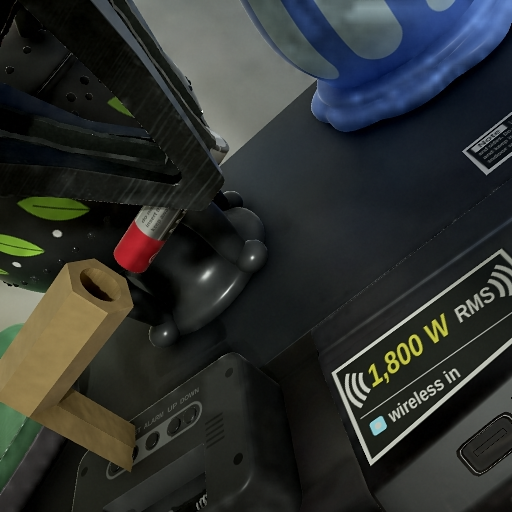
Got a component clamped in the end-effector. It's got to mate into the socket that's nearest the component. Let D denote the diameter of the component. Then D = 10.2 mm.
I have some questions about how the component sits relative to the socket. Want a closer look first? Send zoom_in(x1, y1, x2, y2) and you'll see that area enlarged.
zoom_in(10, 160, 230, 380)
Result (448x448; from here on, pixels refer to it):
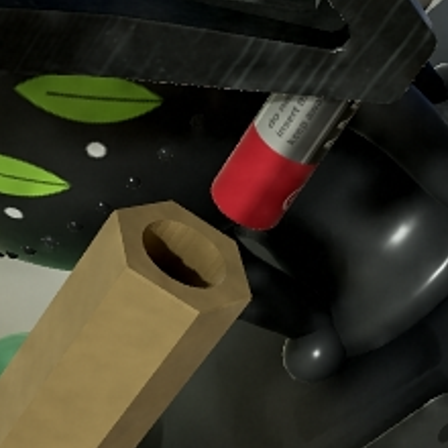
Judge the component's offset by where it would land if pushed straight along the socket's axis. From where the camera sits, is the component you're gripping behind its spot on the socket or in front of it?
In front
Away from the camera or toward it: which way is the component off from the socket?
toward
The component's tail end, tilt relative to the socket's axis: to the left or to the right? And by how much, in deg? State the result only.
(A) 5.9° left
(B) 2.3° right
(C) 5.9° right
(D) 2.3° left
D
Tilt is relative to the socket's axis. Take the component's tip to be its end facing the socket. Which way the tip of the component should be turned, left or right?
It should be turned to the left.
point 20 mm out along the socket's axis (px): (255, 158)
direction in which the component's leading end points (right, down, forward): [-0.57, 0.71, 0.41]
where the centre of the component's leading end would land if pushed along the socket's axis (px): (180, 290)
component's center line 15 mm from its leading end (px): (293, 131)
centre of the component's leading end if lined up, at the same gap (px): (241, 176)
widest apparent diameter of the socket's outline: 93 px
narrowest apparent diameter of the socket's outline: 53 px
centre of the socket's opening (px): (184, 253)
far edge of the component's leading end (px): (250, 196)
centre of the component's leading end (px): (239, 211)
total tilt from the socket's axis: 2.3°
